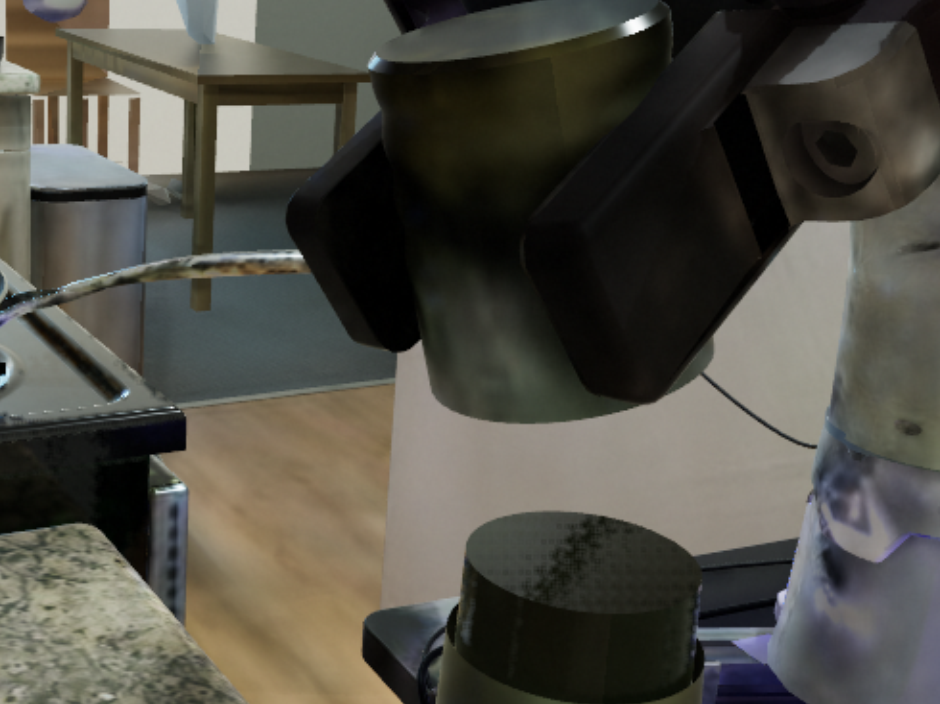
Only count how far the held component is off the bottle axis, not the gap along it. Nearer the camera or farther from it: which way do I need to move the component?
Farther from it.

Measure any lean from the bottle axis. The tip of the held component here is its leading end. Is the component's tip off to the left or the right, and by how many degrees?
The right, 14°

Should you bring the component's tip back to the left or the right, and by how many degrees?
The left, 14°

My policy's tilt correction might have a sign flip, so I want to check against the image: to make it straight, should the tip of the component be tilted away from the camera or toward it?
The tip should be tilted toward the camera.

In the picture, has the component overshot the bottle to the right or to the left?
It has overshot to the left.

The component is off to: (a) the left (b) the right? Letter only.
a

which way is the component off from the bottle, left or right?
left
